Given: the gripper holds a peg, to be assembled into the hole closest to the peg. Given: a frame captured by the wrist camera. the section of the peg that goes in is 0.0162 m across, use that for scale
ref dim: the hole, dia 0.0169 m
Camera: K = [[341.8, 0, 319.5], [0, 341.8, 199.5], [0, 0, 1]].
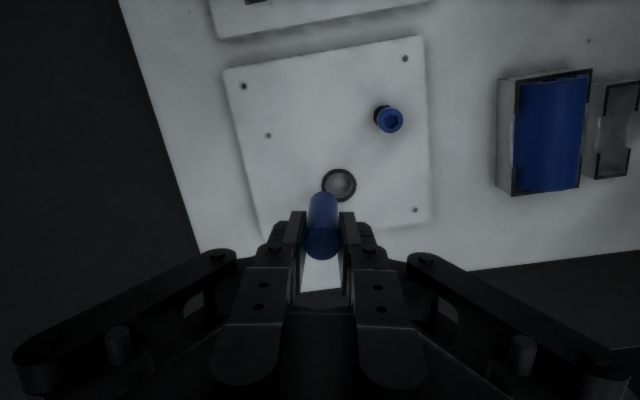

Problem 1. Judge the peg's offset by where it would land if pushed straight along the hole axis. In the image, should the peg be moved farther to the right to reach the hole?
Yes
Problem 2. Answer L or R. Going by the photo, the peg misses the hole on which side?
L
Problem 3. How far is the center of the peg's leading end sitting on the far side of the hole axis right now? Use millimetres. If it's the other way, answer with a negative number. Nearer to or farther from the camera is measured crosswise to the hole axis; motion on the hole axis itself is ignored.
4
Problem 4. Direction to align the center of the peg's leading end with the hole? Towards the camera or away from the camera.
Towards
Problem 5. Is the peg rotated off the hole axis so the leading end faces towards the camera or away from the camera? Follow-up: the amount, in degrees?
Away, 1°
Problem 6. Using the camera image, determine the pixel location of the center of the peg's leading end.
(323, 204)
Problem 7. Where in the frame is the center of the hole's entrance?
(339, 185)
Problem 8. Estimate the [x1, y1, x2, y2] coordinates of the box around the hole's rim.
[325, 172, 352, 198]
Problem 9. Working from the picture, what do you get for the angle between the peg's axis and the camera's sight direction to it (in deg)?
20°
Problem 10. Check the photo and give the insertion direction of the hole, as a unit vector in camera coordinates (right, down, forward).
[0.01, -0.36, 0.93]
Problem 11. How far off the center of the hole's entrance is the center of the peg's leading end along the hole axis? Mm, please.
19 mm
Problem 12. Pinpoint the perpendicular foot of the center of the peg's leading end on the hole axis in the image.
(340, 196)
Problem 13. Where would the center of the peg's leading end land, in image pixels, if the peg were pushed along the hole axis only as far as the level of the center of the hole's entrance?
(323, 192)
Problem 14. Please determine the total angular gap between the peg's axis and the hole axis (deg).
2°
